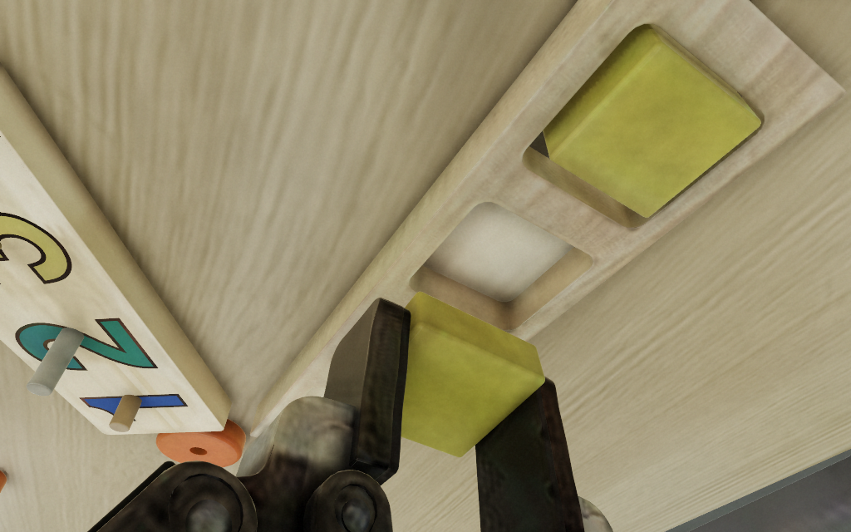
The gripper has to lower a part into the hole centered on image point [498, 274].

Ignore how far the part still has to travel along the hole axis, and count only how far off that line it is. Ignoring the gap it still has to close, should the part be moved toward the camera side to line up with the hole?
No

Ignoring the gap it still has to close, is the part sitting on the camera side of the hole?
Yes

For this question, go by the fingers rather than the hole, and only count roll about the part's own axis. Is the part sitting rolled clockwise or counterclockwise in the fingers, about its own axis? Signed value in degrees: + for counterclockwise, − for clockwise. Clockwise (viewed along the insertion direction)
0

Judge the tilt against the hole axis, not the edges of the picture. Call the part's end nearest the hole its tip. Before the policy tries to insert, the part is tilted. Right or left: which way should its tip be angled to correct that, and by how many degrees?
Right, 4 degrees

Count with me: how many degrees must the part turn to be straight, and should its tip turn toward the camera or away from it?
8 degrees, toward the camera.

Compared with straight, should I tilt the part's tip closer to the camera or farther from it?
Closer to the camera.
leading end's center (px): (439, 362)
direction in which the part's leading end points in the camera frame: [-0.03, -0.59, 0.81]
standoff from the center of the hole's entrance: 34.4 mm
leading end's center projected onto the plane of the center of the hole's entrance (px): (440, 256)
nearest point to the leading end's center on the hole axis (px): (509, 379)
